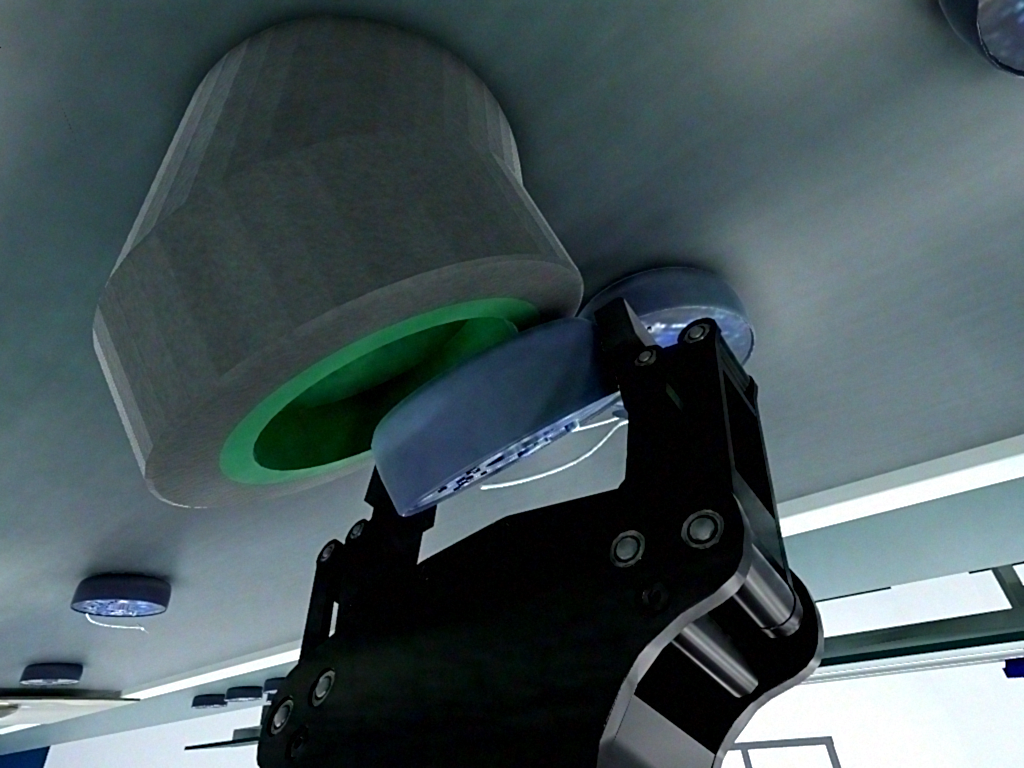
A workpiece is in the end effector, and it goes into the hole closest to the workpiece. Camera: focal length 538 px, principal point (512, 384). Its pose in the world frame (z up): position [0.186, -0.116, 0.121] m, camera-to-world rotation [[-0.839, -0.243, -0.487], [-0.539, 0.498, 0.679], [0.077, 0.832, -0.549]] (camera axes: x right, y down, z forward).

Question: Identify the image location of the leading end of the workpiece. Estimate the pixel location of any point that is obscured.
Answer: (483, 381)
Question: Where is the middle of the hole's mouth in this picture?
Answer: (397, 400)
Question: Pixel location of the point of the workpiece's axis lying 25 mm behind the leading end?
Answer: (531, 468)
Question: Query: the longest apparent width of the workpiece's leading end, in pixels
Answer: 246 px
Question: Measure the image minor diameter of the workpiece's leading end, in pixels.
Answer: 53 px
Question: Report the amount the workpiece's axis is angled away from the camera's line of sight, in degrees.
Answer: 78°
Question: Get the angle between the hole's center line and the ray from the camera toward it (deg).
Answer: 72°
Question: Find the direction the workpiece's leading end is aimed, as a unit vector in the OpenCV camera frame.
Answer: [-0.48, -0.86, 0.18]
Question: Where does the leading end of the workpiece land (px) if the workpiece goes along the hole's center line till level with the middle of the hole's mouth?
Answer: (473, 365)
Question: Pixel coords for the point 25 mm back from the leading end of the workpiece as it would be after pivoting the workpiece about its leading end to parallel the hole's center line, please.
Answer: (532, 467)
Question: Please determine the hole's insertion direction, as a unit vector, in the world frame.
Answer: [0.51, 0.00, -0.86]
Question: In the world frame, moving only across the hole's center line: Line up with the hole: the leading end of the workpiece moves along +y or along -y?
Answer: +y
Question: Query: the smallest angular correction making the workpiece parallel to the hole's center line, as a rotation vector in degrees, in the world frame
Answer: [2, 1, 1]
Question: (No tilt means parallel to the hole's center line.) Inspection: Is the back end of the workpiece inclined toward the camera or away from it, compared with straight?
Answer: The back end is inclined 3° away from the camera.
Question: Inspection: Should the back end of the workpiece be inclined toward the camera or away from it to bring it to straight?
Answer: The back end should be inclined 3° toward the camera.
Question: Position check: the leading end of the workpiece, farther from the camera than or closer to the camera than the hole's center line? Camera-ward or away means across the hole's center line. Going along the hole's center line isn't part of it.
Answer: farther
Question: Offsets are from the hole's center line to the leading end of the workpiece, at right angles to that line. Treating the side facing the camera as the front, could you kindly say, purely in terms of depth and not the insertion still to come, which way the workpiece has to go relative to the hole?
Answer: Toward the front
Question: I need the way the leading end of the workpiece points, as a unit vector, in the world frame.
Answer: [0.53, -0.05, -0.85]
